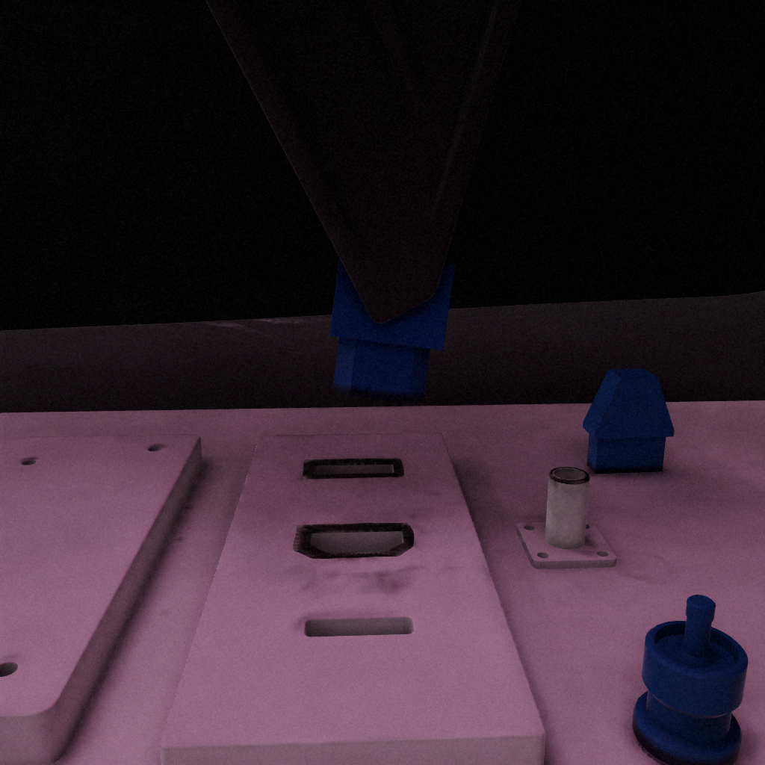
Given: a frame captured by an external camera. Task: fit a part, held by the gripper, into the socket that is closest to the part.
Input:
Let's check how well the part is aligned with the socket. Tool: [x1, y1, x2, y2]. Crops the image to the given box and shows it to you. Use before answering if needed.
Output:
[210, 260, 530, 580]
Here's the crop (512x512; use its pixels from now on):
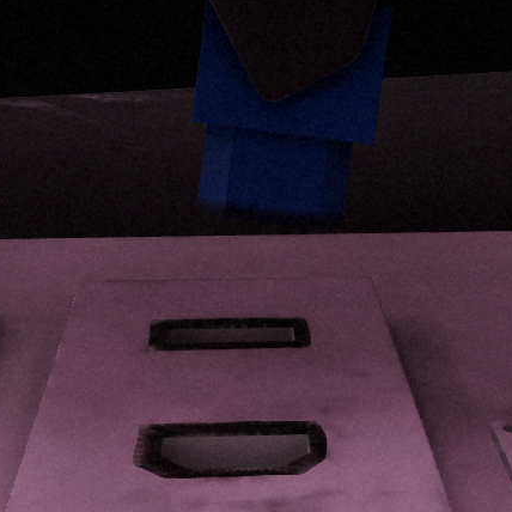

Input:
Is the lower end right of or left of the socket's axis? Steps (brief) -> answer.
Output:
Lower end at x=268, y=216, socket at x=235, y=448
Gap along the axis ≈ 27.6 mm
Pushed straight in, it lands at x=269, y=425
Its miss has a component of 34.4 px right
Scale that way ≈ 8.06 px/mm
Offset = 34.4 / 8.06 = 4.3 mm
Answer: right

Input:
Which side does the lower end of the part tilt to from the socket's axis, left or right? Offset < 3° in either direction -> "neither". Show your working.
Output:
Lower end at x=268, y=216
10 mm back along its center line: x=279, y=134
If it were straight, that would be at x=268, y=135
The difference has a component of 11.6 px right
At about 8.42 px/mm, that's 11.6 / 8.42 = 1.4 mm
Its back end leans asin(1.4 / 10) = 8° that way, so its lower end points left
Answer: left

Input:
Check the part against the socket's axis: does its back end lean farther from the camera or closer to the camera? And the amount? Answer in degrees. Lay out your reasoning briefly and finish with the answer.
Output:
Lower end at x=268, y=216
10 mm back along its center line: x=279, y=134
If it were straight, that would be at x=268, y=135
The difference has a component of 2.4 px farther from the camera
At about 1.91 px/mm, that's 2.4 / 1.91 = 1.3 mm
Its back end leans asin(1.3 / 10) = 7° that way, so its lower end points closer to the camera
Answer: 7° farther

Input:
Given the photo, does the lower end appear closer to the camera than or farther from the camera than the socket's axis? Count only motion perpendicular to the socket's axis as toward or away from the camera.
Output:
farther

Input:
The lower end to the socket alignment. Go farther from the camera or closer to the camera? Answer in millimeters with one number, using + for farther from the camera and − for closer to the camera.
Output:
-6.2
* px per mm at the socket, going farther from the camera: 3.9
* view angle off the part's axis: 81°
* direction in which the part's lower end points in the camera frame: [-0.13, 0.98, 0.15]
